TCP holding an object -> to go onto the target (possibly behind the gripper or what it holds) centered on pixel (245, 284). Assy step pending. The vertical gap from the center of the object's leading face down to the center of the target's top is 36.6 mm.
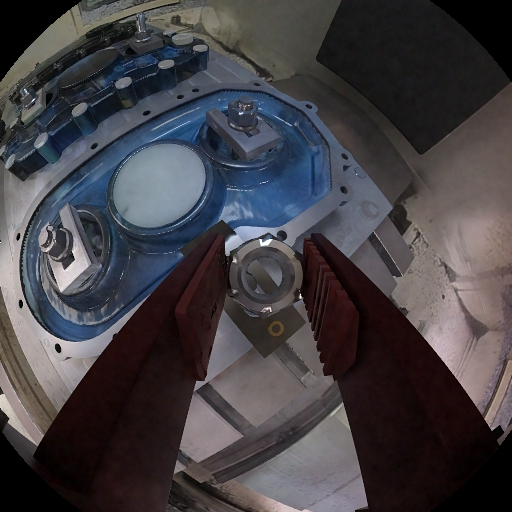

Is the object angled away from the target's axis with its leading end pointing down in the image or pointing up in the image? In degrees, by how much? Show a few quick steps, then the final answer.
Leading end at (264, 275)
20 mm back along its center line: (265, 275)
If it were straight, that would be at (276, 268)
The difference has a component of 6.8 px down in the image
At about 3.05 px/mm, that's 6.8 / 3.05 = 2.2 mm
Its back end leans asin(2.2 / 20) = 6° that way, so its leading end points up in the image
Answer: up, 6°
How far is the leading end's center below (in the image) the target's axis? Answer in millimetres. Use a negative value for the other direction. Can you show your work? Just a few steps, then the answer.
Leading end at (264, 275), target at (245, 284)
Gap along the axis ≈ 36.6 mm
Pushed straight on, it lands at (251, 283)
Its miss has a component of 1.2 px up in the image
Scale that way ≈ 1.71 px/mm
Offset = 1.2 / 1.71 = 0.7 mm
Answer: -0.7
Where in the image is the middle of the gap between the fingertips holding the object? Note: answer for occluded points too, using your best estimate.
(264, 262)
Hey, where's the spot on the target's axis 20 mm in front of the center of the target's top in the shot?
(249, 281)
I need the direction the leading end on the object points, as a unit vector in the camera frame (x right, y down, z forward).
[0.01, 0.10, 1.00]
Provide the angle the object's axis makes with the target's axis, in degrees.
12°
